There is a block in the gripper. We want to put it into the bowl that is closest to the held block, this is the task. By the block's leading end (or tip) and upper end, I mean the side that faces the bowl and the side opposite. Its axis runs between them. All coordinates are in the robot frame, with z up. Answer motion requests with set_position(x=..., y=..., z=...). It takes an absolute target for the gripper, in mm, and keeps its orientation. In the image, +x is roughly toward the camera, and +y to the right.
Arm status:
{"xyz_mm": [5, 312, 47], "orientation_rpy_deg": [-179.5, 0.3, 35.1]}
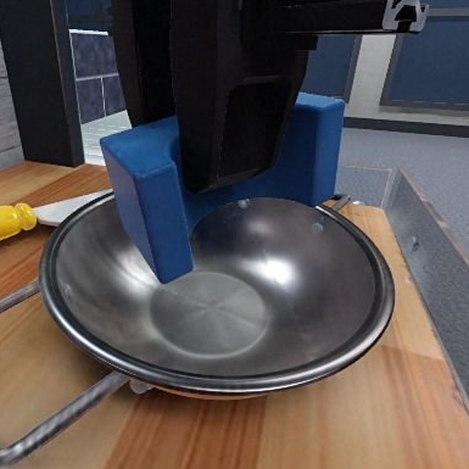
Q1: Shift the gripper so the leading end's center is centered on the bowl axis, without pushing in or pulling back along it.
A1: set_position(x=8, y=307, z=47)
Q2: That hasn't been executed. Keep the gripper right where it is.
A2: set_position(x=5, y=312, z=47)
